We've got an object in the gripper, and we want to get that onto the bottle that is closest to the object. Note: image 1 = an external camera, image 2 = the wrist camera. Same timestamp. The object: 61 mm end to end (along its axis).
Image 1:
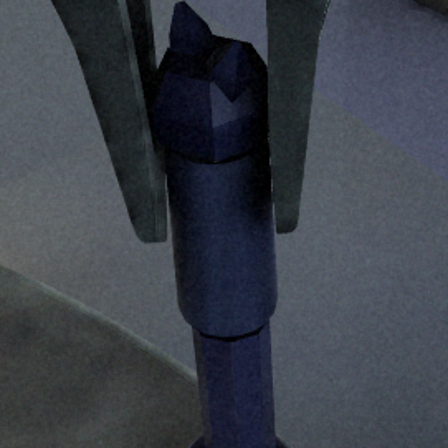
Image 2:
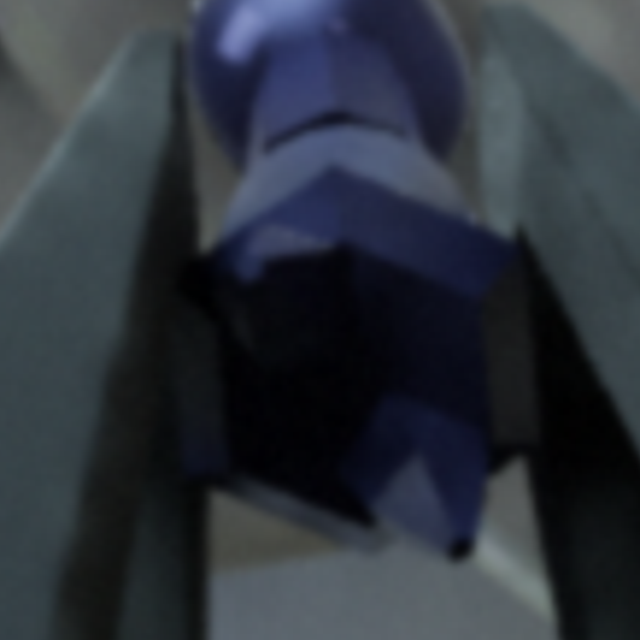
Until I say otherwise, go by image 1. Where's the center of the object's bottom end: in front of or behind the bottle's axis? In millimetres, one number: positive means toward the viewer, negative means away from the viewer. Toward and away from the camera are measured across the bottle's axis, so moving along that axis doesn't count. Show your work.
Image 1: leading end at (228, 300), bottle at (230, 318)
Image 2: leading end at (347, 246), bottle at (340, 202)
Let g be the gap along the axis, d the offset away from image 1's camera, and s the offset to the right in image 1
s ≈ -0.2 mm
In image 1 it looks 3.7 mm out along the axis: 0.82 g + 0.58 d = 3.7
In image 2 it looks 3.8 mm out along the axis: 0.28 g + 0.96 d + 0.06 s = 3.8
Solving: g = 2.1 mm, d = 3.3 mm
So: -3.3
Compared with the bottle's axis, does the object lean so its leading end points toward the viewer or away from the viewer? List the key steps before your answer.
If it were straight, the object would be seen about 56° from end-on
It's seen about 46° from end-on
Its tail end leans 56 - 46 = 10° toward the viewer, so its leading end points away from the viewer
So: Away
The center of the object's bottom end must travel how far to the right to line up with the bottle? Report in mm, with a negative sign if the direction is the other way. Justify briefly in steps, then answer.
Leading end at (228, 300), bottle at (230, 318)
Gap along the axis ≈ 2.2 mm
Pushed straight on, it lands at (228, 309)
Its miss has a component of 1.0 px to the left
Scale that way ≈ 4.85 px/mm
Offset = 1.0 / 4.85 = 0.2 mm
So: +0.2
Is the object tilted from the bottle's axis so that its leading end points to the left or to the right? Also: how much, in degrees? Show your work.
Leading end at (228, 300)
50 mm back along its center line: (211, 84)
If it were straight, that would be at (212, 62)
The difference has a component of 2.5 px to the left
At about 5.87 px/mm, that's 2.5 / 5.87 = 0.4 mm
Its tail end leans asin(0.4 / 50) = 0° that way
So: 0 deg
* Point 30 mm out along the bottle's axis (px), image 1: (221, 186)
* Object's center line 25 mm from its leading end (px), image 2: (350, 295)
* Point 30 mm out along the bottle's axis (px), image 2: (346, 325)
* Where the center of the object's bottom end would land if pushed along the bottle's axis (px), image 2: (347, 239)
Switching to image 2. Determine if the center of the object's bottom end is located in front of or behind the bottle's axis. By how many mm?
3.3 mm behind
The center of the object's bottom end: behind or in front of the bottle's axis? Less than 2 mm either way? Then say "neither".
Behind
